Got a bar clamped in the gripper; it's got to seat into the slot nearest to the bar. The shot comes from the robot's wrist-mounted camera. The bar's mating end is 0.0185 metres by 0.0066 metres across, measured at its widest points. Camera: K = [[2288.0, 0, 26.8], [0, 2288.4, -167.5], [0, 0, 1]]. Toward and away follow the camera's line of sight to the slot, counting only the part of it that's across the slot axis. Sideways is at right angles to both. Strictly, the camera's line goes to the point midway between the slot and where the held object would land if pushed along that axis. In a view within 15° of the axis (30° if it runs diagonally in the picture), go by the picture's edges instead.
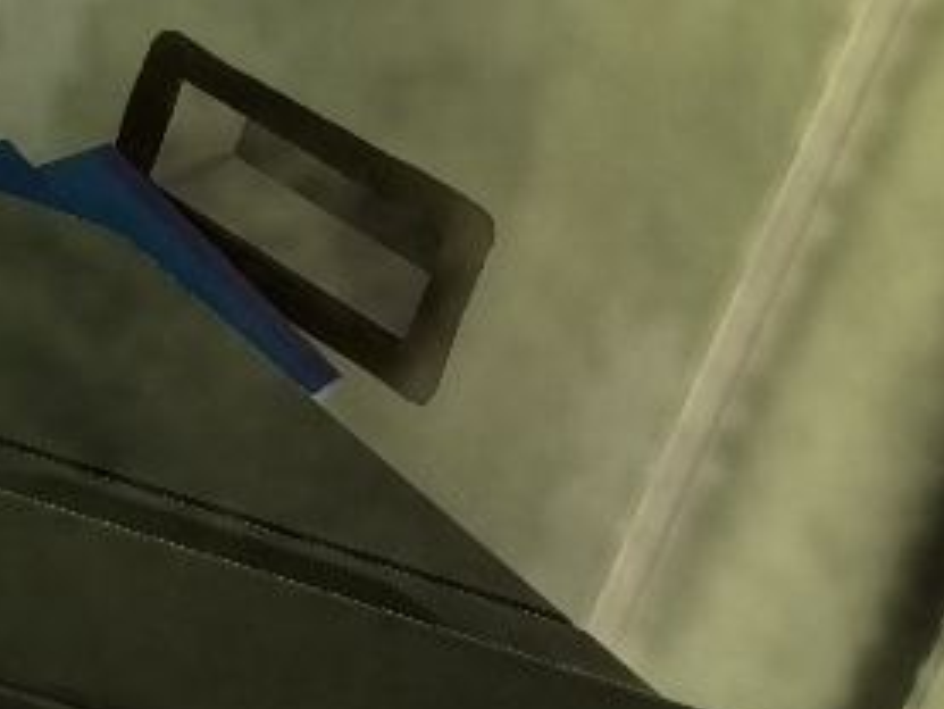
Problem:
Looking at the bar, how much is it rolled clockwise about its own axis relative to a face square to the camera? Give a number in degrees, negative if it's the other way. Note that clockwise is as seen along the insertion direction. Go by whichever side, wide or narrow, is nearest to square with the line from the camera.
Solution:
-24

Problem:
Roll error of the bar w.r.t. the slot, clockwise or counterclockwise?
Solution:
clockwise

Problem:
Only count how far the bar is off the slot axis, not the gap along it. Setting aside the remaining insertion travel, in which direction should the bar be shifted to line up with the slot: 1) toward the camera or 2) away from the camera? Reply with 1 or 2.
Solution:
1

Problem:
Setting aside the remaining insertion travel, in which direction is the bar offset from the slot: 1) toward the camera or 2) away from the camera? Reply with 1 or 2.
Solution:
2

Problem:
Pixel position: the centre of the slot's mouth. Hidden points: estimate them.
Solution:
x=286, y=207

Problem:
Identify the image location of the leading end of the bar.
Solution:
x=192, y=296

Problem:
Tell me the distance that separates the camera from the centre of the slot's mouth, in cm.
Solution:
13.6 cm

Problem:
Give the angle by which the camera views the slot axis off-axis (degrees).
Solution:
33°

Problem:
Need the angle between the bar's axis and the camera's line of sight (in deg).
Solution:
35°

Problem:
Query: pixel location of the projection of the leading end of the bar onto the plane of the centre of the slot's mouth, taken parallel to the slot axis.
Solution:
x=272, y=266

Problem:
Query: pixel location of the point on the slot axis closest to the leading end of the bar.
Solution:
x=207, y=234
